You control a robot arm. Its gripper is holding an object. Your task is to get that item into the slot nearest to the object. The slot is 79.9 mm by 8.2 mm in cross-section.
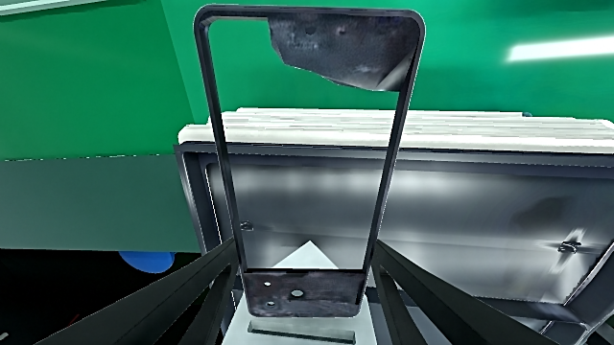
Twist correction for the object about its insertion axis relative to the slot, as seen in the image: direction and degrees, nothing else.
clockwise 5°

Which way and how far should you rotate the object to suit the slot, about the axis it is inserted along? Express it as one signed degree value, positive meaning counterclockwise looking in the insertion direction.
-5°

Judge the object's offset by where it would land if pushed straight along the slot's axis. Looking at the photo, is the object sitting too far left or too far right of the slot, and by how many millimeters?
Too far right, 3 mm

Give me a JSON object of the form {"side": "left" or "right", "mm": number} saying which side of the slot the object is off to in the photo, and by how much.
{"side": "right", "mm": 3}

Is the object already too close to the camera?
No

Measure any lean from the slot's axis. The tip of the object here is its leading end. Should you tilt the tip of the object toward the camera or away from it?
toward

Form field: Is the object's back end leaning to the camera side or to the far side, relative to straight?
The back end leans 3° to the camera side.
